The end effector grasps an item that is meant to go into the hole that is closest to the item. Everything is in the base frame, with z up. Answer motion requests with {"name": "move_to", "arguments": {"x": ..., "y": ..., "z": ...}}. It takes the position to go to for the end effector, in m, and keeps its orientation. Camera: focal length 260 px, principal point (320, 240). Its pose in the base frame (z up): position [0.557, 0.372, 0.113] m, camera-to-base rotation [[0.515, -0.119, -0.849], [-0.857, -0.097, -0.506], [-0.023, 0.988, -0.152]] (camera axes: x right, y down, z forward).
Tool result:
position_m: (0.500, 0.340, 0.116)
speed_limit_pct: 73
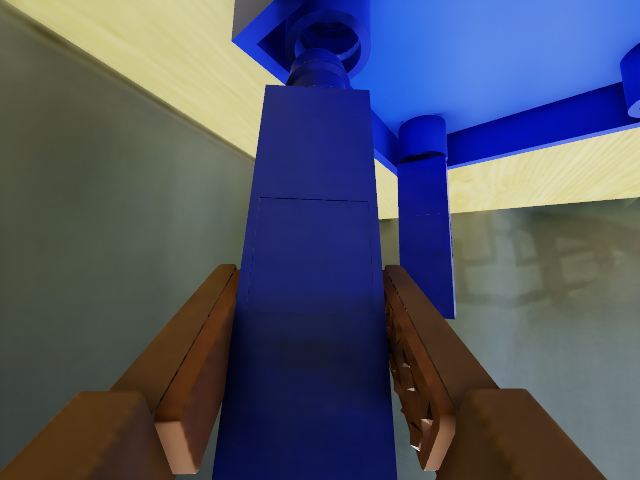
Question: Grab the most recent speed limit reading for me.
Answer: 73%

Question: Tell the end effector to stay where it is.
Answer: {"name": "move_to", "arguments": {"x": 0.500, "y": 0.340, "z": 0.116}}
